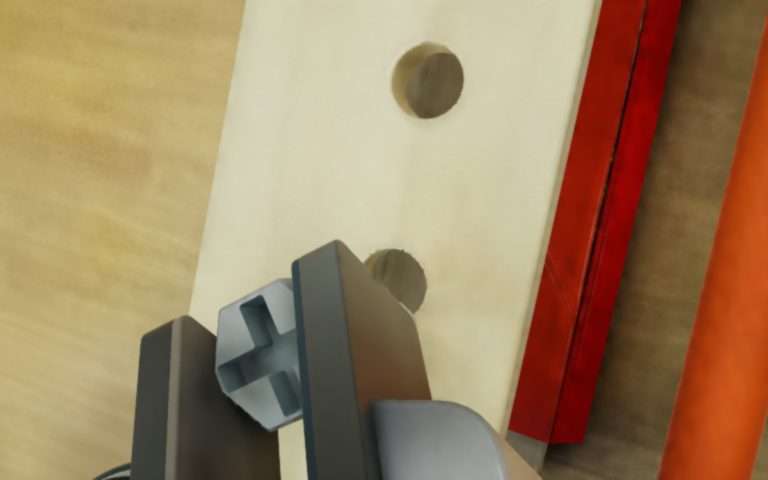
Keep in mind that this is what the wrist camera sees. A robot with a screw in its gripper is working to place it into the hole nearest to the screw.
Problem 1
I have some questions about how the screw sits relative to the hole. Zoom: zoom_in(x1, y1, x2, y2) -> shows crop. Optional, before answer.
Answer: zoom_in(290, 180, 530, 420)
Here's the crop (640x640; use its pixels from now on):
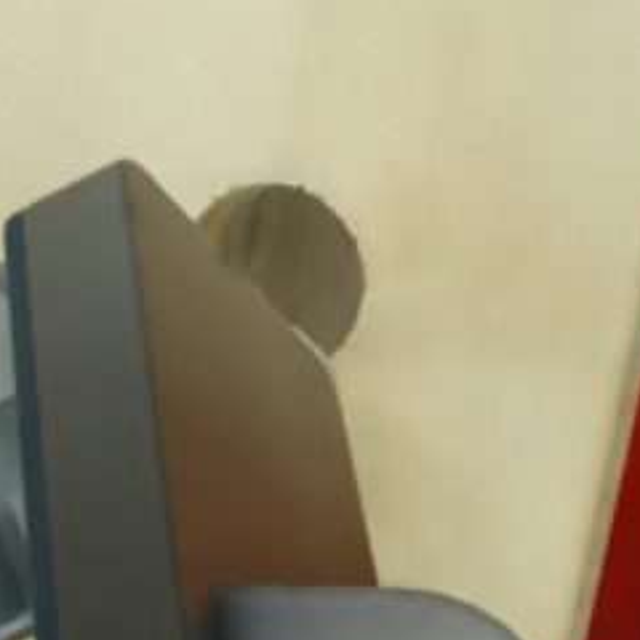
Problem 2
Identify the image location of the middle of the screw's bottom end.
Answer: (291,389)
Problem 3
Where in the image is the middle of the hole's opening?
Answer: (268,281)
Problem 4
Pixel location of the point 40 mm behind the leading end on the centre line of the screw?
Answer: (53,444)
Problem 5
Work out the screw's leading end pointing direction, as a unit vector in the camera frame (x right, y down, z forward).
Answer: [0.33, 0.03, 0.94]
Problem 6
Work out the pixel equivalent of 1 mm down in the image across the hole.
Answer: 13.6
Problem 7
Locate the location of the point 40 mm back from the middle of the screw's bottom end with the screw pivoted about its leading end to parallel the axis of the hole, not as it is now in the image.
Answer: (59,484)
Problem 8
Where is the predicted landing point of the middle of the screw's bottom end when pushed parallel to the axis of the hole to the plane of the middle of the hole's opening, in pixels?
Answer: (323,376)
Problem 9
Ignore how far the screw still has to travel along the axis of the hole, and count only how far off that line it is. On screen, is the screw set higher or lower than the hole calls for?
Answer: lower
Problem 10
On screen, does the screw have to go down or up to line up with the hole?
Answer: Up
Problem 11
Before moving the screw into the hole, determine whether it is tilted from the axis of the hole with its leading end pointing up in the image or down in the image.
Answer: down
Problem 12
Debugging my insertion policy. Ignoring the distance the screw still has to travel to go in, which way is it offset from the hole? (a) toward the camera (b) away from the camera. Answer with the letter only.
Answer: a
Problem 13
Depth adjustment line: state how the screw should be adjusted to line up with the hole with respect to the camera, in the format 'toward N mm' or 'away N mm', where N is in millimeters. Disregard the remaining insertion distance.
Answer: away 1.8 mm
